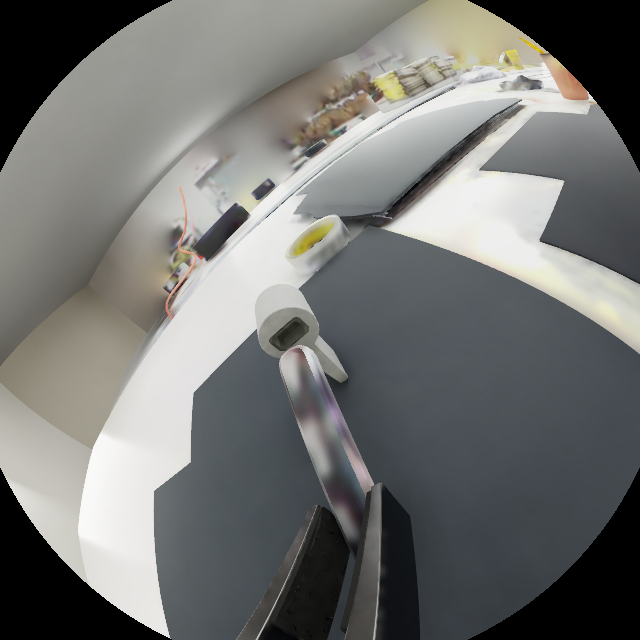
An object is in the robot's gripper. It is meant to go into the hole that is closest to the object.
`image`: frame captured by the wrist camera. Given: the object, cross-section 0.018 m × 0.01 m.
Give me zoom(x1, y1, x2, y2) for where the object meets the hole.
zoom(180, 260, 400, 480)
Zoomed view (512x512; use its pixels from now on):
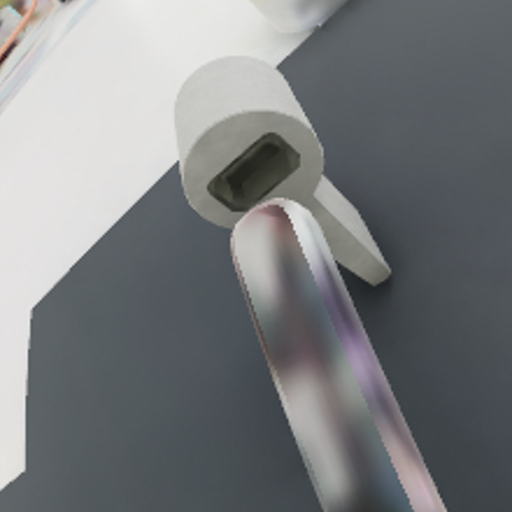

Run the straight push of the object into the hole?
Not yet. Swing the object's rear end 18° to the near side, pivoting on its leading end. Shift the object 7 mm to the far side. Then guide it straight in.

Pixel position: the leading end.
(264, 212)

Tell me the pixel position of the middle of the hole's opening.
(254, 174)

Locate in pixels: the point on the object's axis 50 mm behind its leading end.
(352, 436)

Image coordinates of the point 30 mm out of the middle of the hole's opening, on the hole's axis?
(281, 252)

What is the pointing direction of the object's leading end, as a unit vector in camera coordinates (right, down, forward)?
[-0.35, -0.72, 0.59]

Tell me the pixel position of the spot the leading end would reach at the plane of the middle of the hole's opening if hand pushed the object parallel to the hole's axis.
(244, 152)

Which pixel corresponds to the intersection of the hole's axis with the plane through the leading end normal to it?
(275, 235)

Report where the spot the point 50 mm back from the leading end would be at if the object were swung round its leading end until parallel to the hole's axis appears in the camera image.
(336, 410)
